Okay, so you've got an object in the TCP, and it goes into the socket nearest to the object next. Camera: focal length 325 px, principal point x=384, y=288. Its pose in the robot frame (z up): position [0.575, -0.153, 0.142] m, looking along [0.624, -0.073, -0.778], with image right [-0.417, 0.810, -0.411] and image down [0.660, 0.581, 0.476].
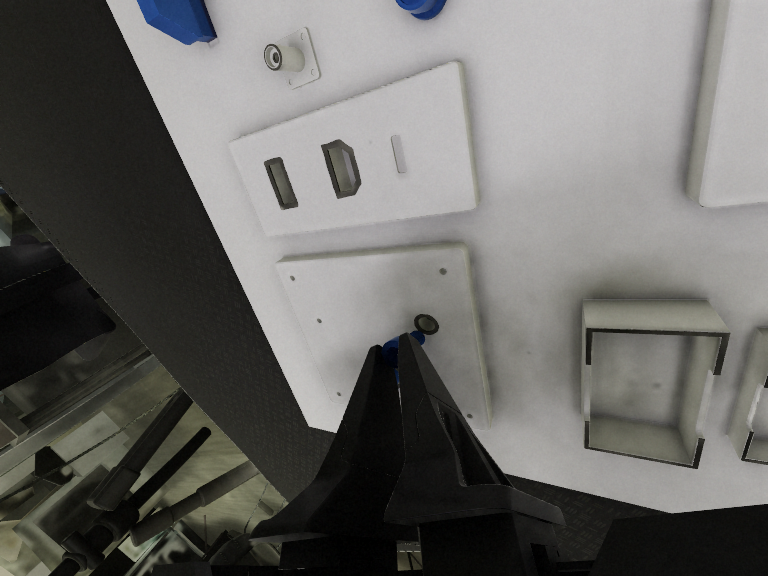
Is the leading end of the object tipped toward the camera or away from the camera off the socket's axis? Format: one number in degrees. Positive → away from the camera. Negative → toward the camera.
18
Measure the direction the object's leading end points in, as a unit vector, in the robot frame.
[0.27, 0.24, -0.93]
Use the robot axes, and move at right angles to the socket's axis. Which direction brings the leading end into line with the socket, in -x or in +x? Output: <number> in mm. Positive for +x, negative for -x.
-9
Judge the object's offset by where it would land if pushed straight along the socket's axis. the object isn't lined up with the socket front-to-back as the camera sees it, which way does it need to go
forward, toward the camera
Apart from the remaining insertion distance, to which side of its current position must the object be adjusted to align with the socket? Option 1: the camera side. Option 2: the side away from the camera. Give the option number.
1
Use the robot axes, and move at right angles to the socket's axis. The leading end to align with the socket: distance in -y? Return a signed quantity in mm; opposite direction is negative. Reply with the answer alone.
1
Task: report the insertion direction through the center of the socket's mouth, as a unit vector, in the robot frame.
[0.00, 0.00, -1.00]
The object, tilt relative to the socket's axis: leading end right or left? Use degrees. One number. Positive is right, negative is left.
11
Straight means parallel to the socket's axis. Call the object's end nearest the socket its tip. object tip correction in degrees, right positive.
-11
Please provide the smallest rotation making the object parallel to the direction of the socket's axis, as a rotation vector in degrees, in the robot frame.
[-14, 16, 0]
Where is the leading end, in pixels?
x=417, y=338
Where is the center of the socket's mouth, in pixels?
x=426, y=324
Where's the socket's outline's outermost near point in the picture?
x=429, y=318
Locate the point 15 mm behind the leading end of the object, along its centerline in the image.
x=405, y=346
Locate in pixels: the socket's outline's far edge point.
x=422, y=330
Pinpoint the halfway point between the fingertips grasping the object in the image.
x=393, y=344
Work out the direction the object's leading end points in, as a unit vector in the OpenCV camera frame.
[0.46, -0.13, 0.88]
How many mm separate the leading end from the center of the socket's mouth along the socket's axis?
2 mm
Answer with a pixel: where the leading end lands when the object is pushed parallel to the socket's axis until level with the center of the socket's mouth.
x=419, y=335
